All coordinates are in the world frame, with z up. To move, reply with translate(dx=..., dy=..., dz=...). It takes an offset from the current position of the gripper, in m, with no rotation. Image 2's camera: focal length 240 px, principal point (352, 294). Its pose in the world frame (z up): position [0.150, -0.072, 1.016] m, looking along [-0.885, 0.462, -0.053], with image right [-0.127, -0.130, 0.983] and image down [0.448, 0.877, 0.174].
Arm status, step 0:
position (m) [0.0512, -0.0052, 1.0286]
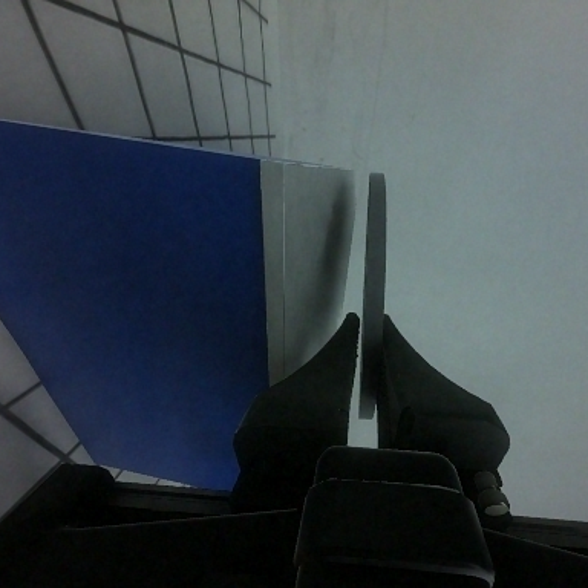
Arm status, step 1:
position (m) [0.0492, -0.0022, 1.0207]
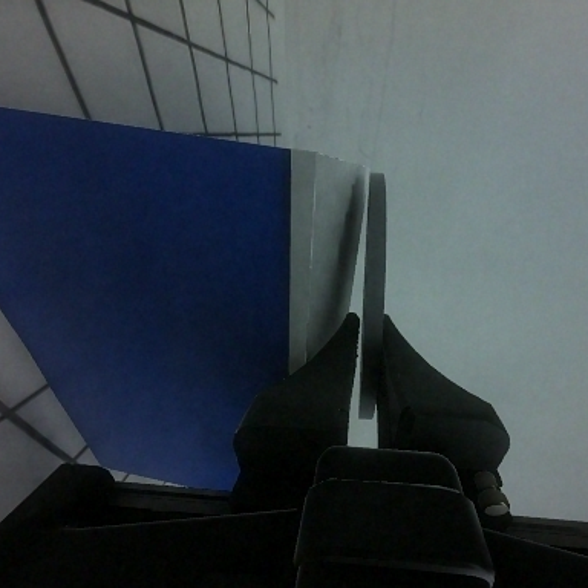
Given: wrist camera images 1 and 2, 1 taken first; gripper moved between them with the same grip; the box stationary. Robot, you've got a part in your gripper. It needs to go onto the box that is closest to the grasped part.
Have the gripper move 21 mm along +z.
translate(dx=0.0000, dy=0.0000, dz=0.0210)
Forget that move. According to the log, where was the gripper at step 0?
[0.0512, -0.0052, 1.0286]
